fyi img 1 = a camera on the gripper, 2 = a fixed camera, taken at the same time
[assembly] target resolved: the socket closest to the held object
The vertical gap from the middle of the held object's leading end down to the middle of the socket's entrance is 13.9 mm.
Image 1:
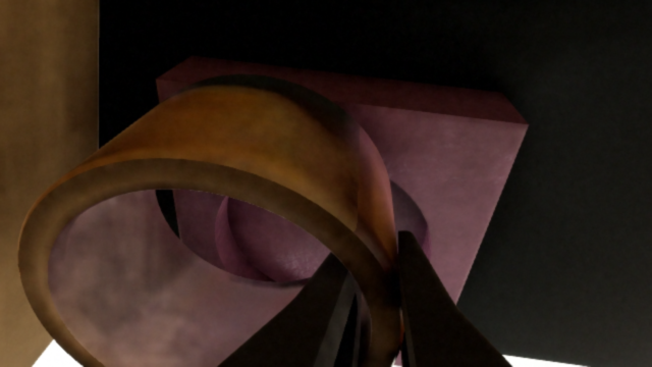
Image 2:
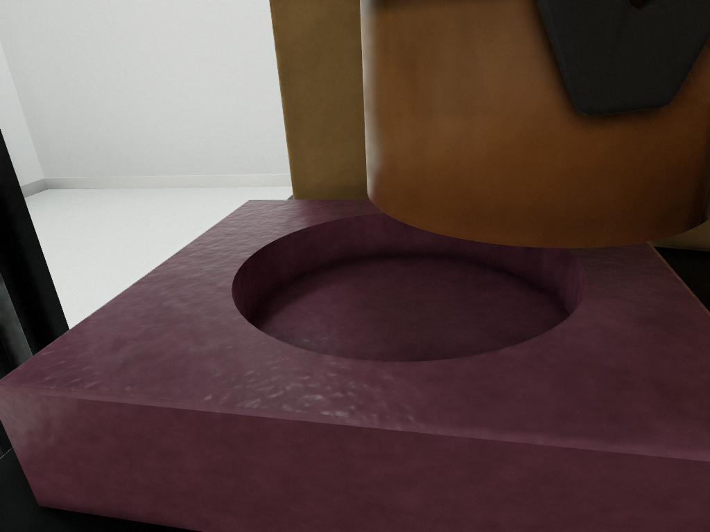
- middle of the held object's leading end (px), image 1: [260, 203]
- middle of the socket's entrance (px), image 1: [320, 251]
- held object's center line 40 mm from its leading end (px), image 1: [221, 298]
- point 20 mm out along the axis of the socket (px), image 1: [314, 290]
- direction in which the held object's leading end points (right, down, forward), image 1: [0.09, -0.52, 0.85]
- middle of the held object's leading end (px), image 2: [525, 187]
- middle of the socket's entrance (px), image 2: [402, 263]
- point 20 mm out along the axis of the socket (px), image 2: [400, 186]
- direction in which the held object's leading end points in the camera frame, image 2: [0.05, 0.91, 0.42]
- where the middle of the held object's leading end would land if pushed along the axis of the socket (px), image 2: [521, 236]
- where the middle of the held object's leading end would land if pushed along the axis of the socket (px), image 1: [270, 180]

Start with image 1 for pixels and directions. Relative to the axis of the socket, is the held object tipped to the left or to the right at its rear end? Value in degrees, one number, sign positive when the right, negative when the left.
+1

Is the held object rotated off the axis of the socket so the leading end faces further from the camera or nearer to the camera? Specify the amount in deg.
further, 1°

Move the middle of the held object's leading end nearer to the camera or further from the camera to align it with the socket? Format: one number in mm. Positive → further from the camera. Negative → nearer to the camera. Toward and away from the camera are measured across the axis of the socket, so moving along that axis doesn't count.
+27

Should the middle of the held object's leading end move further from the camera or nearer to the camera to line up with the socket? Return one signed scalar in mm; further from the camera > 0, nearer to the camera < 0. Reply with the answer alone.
+27

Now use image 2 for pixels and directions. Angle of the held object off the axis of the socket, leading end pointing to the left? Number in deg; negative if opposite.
+1

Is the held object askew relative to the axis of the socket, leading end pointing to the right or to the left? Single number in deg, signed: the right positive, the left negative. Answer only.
-1
